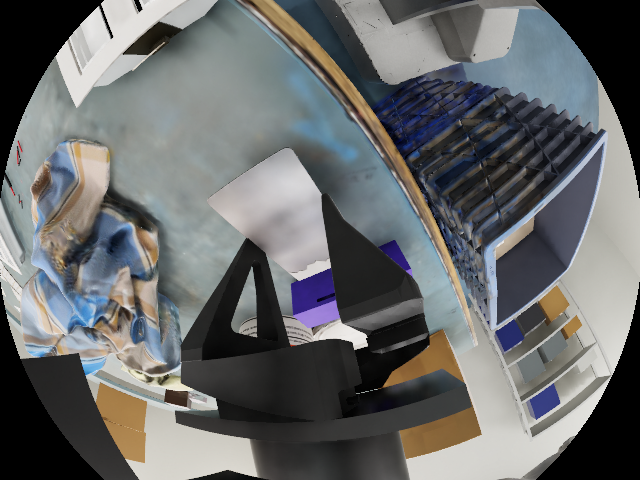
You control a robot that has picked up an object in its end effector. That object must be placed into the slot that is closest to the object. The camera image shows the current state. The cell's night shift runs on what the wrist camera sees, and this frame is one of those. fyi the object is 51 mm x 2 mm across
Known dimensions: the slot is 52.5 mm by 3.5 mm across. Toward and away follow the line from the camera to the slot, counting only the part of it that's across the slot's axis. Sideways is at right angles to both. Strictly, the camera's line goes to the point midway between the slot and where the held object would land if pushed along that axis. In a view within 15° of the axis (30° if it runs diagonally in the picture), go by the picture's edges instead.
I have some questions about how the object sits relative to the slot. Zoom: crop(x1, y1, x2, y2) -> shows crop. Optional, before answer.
crop(220, 100, 430, 310)
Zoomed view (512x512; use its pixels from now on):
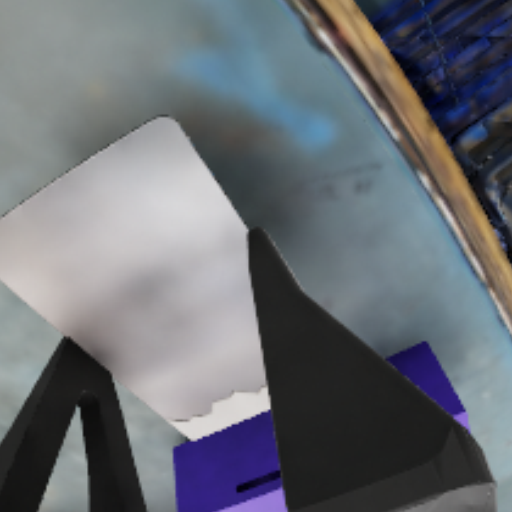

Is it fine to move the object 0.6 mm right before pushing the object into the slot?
Not yet. Tilt the object's tail end 5.0 degrees right and 6.4 degrees farther from the camera, pivoting on its leading end. Then make that move, and guide it straight in.
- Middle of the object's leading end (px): (263, 409)
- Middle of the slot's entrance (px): (303, 464)
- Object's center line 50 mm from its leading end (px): (174, 313)
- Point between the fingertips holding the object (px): (168, 297)
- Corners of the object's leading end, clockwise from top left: (191, 436), (338, 374), (340, 379), (192, 442)
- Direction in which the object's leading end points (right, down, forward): [0.44, 0.54, 0.71]
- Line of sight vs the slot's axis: 36.5 degrees
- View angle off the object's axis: 37.6 degrees
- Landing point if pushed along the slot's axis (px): (302, 465)
